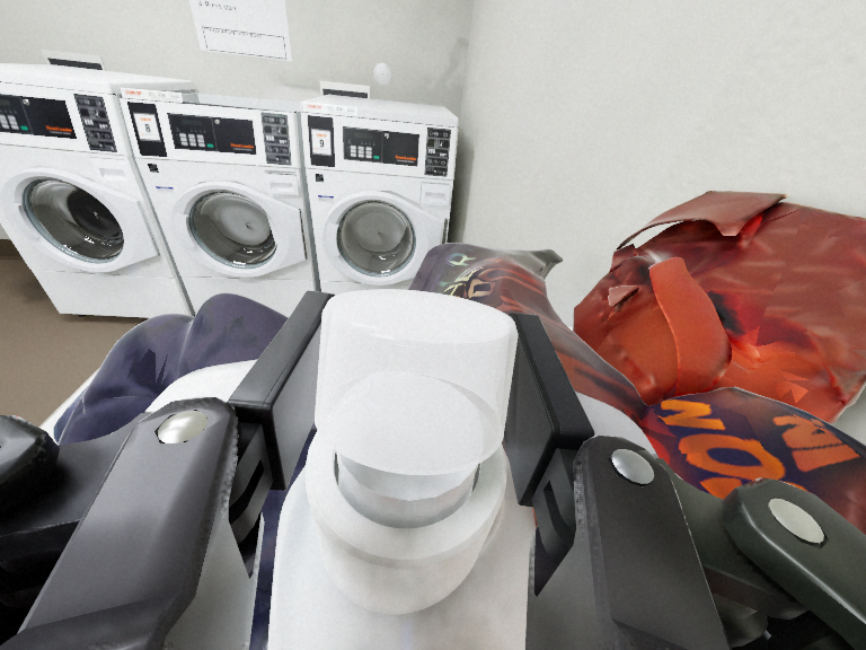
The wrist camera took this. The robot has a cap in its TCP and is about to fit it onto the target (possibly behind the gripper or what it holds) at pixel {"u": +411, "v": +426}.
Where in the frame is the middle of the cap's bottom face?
(411, 410)
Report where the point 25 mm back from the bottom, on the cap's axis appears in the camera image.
(422, 313)
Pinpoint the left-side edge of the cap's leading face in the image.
(318, 401)
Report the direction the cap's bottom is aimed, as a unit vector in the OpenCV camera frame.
[-0.12, 0.96, 0.26]
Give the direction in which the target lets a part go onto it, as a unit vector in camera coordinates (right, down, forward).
[-0.10, 0.80, 0.59]
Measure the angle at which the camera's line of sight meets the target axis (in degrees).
37°
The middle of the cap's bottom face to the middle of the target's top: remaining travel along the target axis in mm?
10.4 mm
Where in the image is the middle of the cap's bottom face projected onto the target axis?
(413, 401)
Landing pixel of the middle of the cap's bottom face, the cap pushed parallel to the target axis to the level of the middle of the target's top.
(409, 435)
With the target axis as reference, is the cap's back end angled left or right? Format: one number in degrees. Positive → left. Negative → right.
-1
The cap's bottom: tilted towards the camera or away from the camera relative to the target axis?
towards
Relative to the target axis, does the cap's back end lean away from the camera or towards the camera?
away
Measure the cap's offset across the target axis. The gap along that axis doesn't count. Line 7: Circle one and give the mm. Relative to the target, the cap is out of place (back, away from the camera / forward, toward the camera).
Forward, toward the camera, 3.1 mm
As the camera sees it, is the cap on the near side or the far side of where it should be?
the near side
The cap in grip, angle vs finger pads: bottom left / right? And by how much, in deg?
0°
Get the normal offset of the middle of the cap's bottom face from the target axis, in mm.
3.1 mm
